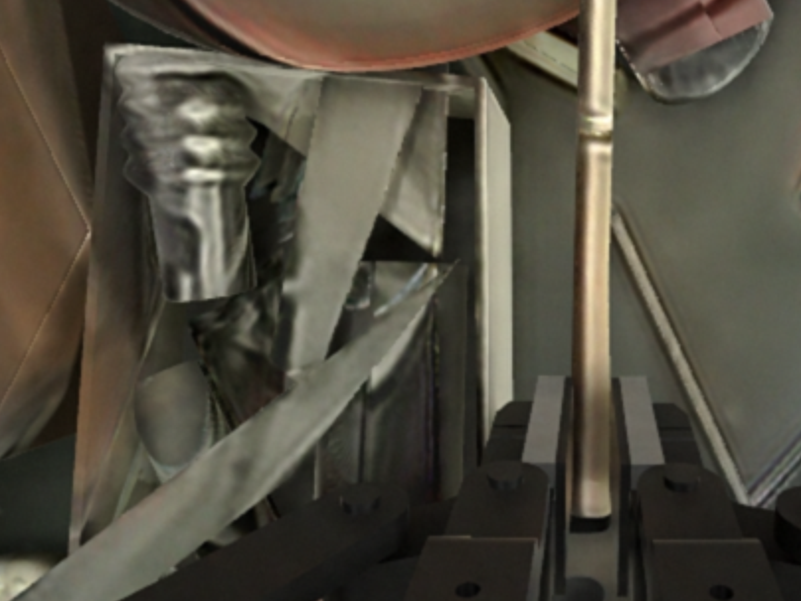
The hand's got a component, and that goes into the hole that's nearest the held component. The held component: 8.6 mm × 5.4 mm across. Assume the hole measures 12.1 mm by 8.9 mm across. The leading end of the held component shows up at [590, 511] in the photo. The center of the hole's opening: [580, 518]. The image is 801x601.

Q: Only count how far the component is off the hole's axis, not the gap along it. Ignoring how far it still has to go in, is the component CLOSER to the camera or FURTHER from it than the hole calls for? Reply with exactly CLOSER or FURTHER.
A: CLOSER

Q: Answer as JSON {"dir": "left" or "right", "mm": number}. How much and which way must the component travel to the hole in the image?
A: {"dir": "left", "mm": 1.9}

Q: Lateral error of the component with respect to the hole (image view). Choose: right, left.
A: Right

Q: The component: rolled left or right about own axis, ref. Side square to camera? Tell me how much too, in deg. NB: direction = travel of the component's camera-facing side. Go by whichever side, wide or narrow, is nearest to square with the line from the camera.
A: right, 1.3°

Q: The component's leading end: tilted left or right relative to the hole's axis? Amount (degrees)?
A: left, 1.5°

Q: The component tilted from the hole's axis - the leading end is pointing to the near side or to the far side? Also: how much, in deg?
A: near side, 2.4°

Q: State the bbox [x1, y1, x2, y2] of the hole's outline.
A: [550, 505, 610, 533]

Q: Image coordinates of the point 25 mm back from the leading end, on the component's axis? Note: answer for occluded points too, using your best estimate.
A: [592, 394]

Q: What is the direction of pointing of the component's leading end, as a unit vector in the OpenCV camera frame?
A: [-0.02, 0.97, 0.24]

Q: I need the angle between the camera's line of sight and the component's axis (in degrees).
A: 56.8°

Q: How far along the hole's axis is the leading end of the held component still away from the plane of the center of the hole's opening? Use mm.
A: 3.2 mm

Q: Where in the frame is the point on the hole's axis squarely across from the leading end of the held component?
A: [580, 505]

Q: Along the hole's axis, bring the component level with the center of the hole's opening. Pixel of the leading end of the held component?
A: [590, 524]
